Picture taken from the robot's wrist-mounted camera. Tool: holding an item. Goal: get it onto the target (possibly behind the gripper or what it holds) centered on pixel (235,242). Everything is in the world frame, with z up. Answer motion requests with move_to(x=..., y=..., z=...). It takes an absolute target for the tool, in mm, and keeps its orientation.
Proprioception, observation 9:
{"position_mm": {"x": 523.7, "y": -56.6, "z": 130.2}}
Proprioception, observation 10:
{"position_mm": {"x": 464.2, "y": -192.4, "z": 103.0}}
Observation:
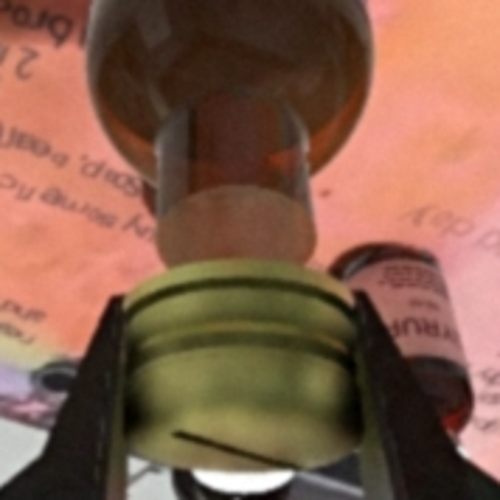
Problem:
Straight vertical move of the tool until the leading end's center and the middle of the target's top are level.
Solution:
move_to(x=464.2, y=-192.4, z=93.1)
